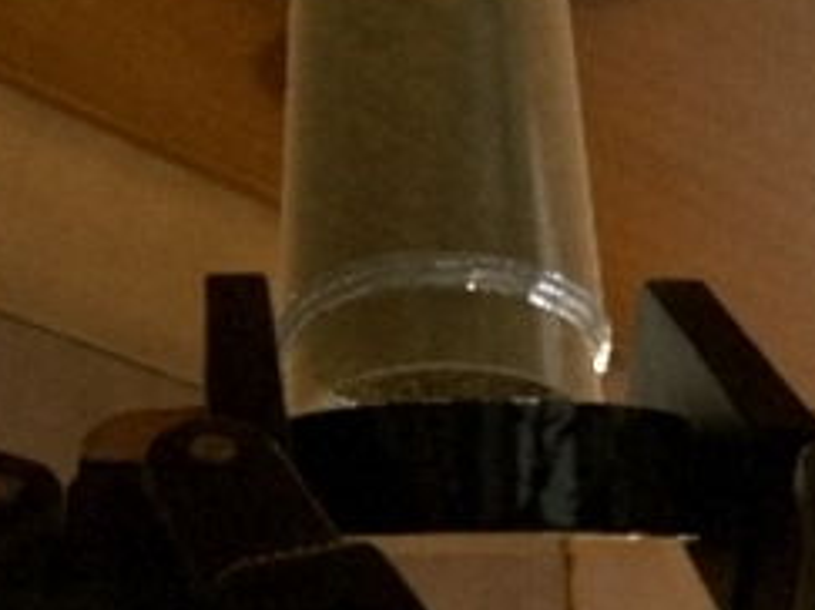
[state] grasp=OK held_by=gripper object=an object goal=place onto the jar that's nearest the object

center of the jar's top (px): (443, 440)
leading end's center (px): (472, 428)
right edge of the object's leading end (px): (688, 424)
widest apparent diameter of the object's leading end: 425 px
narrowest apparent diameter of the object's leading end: 52 px
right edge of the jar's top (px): (606, 438)
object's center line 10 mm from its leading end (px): (476, 523)
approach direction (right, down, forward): [0.06, -0.80, 0.59]
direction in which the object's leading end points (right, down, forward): [0.00, -0.95, 0.30]
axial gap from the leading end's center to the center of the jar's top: 11.2 mm
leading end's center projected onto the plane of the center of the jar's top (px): (467, 338)

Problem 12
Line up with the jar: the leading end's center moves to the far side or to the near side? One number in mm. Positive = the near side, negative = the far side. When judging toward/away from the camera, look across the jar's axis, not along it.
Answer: -25.8

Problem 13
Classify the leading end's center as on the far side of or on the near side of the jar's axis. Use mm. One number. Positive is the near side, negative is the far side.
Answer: 25.8

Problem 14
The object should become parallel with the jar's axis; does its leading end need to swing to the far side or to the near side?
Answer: far side

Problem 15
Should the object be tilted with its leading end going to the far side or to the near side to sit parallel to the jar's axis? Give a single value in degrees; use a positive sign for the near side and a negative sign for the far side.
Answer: -19

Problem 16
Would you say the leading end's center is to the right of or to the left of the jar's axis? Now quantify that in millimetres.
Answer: right, 3.4 mm

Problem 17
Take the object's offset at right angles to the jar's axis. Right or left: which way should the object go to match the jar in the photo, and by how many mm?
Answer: Left, 3.4 mm

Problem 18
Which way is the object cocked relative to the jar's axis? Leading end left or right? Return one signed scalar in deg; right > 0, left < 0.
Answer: 0
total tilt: 19°
